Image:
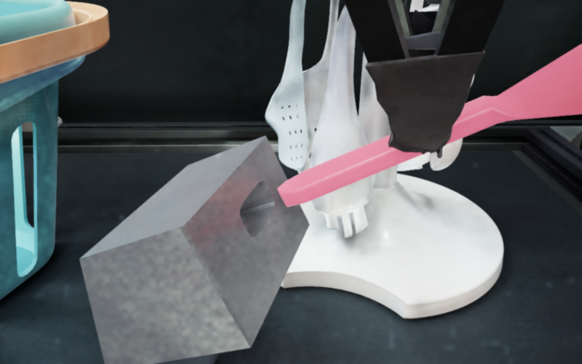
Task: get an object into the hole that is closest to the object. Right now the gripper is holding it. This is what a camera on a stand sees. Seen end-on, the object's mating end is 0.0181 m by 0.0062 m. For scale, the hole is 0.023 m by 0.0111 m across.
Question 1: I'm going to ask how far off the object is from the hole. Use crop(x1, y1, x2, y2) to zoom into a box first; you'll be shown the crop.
crop(230, 70, 480, 320)
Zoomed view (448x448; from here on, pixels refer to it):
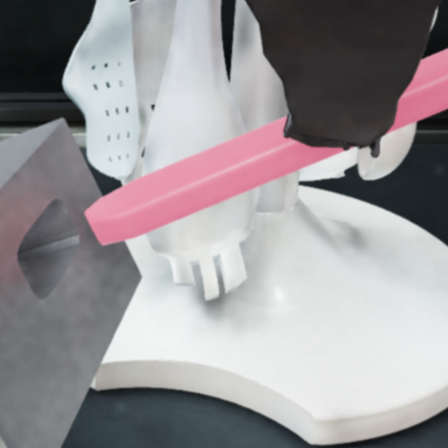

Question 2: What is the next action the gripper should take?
Tilt the object's tail end 3 degrees down in the image, pivoting on its leading end. Move the object 1.8 mm down in the image and 11.1 mm towards the camera. Then slide it straight in.
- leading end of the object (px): (93, 223)
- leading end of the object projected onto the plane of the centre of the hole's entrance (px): (75, 229)
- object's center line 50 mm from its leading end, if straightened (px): (360, 139)
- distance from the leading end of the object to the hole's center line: 11.2 mm
